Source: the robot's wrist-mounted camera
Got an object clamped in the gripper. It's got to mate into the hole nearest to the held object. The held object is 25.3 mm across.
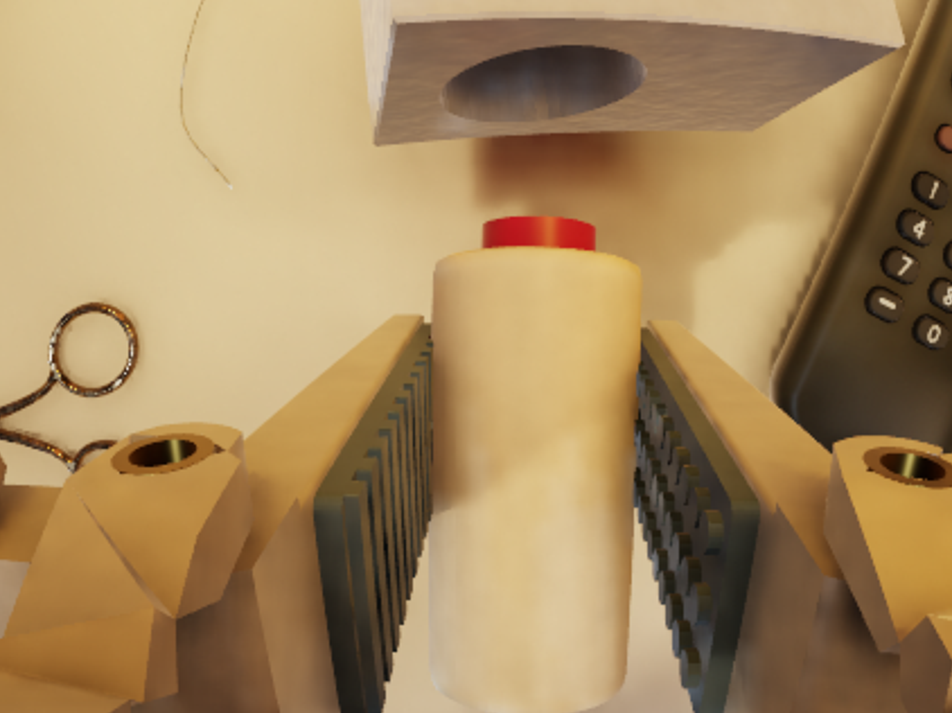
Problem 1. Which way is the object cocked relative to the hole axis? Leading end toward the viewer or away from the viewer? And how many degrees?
away, 1°
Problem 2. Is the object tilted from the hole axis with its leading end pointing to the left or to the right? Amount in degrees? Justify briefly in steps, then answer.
Leading end at [538, 228]
50 mm back along its center line: [528, 629]
If it were straight, that would be at [591, 623]
The difference has a component of 62.6 px to the left
At about 7.83 px/mm, that's 62.6 / 7.83 = 8.0 mm
Its rear end leans asin(8.0 / 50) = 9° that way, so its leading end points to the right
Answer: right, 9°
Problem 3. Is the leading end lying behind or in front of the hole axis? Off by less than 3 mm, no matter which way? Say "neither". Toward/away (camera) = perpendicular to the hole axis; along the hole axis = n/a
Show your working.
Leading end at [538, 228], hole at [543, 88]
Gap along the axis ≈ 18.9 mm
Pushed straight in, it lands at [518, 86]
Its miss has a component of 4.8 px toward the viewer
Scale that way ≈ 2.73 px/mm
Offset = 4.8 / 2.73 = 1.8 mm
Answer: neither
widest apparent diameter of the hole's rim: 209 px
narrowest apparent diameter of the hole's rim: 72 px
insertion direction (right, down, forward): [-0.13, -0.98, -0.12]
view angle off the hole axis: 69°
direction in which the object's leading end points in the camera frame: [0.03, -0.99, -0.10]
